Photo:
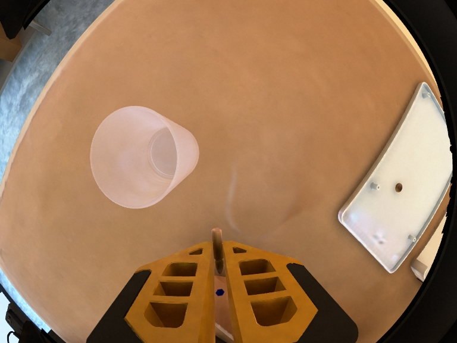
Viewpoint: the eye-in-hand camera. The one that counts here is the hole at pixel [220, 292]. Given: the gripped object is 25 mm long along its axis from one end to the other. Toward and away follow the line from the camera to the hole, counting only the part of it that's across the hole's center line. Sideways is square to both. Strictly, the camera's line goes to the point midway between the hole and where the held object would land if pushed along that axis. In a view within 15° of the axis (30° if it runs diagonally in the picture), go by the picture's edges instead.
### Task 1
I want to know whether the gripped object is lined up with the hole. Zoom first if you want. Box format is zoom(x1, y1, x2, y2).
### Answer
zoom(190, 210, 300, 320)
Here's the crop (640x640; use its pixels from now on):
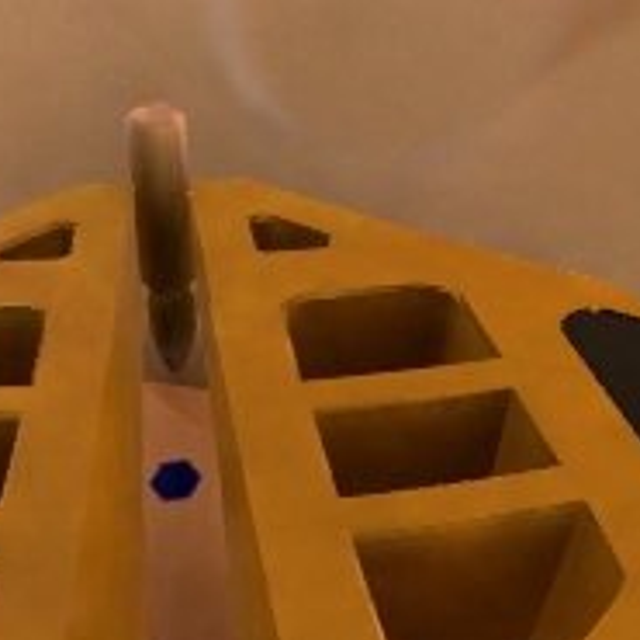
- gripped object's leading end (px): (176, 366)
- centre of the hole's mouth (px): (175, 480)
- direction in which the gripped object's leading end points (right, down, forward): [0.05, 0.97, 0.24]
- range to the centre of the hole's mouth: 13.9 cm
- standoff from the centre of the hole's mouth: 32.1 mm
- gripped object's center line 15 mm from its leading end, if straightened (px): (131, 259)
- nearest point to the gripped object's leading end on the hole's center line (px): (91, 311)
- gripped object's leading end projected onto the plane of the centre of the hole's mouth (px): (249, 529)
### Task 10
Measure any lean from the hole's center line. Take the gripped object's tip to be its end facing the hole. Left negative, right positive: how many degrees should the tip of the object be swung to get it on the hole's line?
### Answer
13°
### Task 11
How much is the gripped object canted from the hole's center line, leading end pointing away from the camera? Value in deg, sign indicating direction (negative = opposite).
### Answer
-11
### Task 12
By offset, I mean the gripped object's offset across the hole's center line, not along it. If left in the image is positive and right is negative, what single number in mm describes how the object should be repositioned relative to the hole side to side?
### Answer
+4.8 mm
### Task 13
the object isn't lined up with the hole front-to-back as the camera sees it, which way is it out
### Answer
forward, toward the camera
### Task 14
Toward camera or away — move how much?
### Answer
9.4 mm away from the camera.
